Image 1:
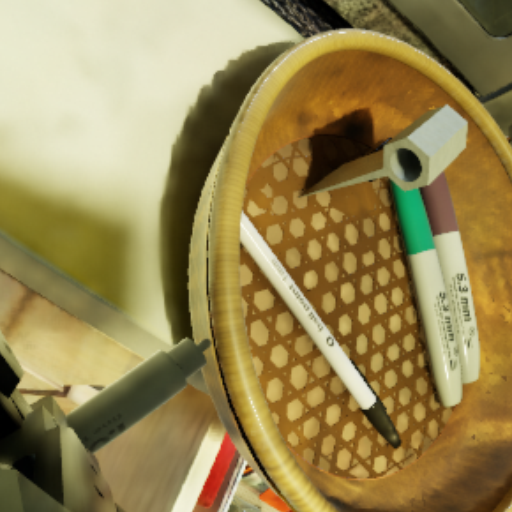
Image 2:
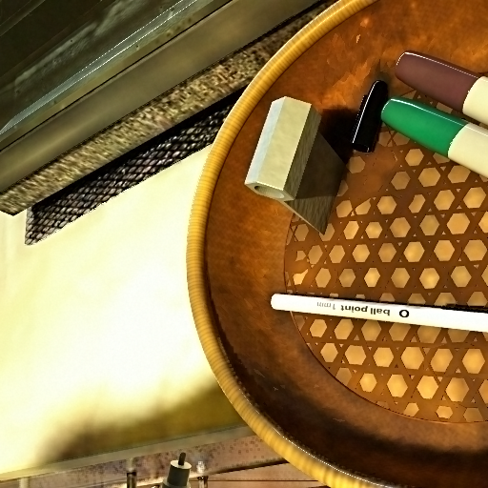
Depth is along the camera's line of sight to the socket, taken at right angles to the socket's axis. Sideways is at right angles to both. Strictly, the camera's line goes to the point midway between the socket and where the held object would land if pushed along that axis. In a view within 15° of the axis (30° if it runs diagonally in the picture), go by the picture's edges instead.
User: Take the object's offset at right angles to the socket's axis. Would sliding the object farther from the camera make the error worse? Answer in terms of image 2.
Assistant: No
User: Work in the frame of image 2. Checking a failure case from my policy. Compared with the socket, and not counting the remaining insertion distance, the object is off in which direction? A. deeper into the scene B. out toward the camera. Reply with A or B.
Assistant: B
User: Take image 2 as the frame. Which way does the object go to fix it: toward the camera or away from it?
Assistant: Away from the camera, 3.9 mm.
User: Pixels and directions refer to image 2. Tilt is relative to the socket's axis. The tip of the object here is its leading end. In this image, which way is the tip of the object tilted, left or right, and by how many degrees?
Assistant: Left, 6 degrees
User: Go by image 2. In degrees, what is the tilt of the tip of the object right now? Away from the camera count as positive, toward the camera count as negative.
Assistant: -6°
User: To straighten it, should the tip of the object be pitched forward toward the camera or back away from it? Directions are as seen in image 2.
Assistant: The tip should be pitched back away from the camera.
